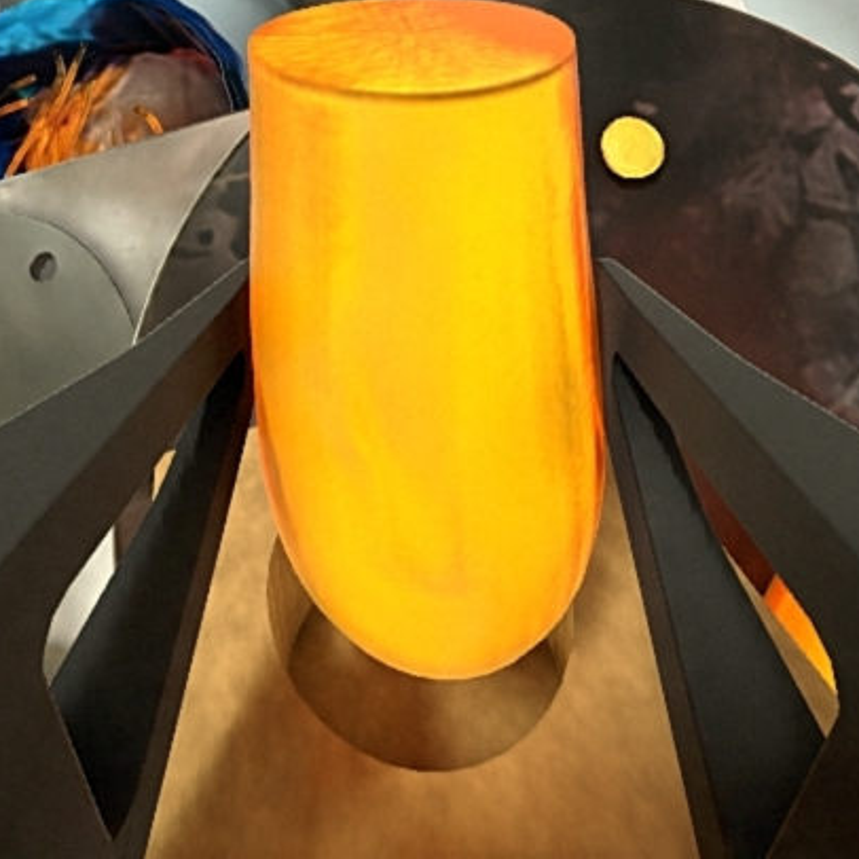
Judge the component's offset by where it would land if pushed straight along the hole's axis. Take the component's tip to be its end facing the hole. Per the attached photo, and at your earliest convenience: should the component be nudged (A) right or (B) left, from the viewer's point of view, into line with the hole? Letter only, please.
B

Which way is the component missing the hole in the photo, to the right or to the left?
It's missing it to the right.

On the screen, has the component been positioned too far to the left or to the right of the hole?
It has been positioned too far to the right.

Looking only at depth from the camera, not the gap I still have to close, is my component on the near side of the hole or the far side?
It's on the near side.

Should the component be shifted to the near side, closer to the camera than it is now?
No
